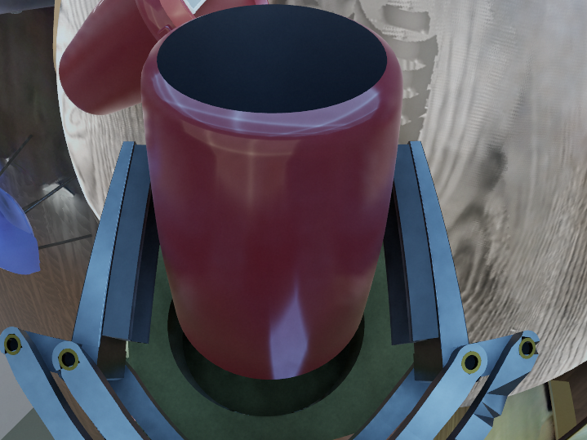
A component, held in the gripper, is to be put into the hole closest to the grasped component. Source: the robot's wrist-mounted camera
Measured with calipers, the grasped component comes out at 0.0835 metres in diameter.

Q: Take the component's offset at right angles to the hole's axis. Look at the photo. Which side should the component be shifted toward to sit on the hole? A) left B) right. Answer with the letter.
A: A

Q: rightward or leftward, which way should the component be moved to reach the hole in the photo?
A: leftward

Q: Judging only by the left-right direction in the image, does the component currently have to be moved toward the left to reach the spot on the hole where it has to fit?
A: Yes

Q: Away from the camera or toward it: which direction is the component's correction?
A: Toward the camera.

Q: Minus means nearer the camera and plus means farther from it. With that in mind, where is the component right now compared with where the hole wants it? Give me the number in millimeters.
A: +12.4 mm

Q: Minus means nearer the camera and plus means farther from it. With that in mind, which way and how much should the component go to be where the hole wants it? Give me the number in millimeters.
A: -12.4 mm

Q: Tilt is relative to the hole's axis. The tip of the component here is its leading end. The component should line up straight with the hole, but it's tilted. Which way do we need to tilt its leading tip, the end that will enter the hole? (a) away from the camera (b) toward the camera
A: a

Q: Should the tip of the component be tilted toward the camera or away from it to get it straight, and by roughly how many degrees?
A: Away from the camera, 8°
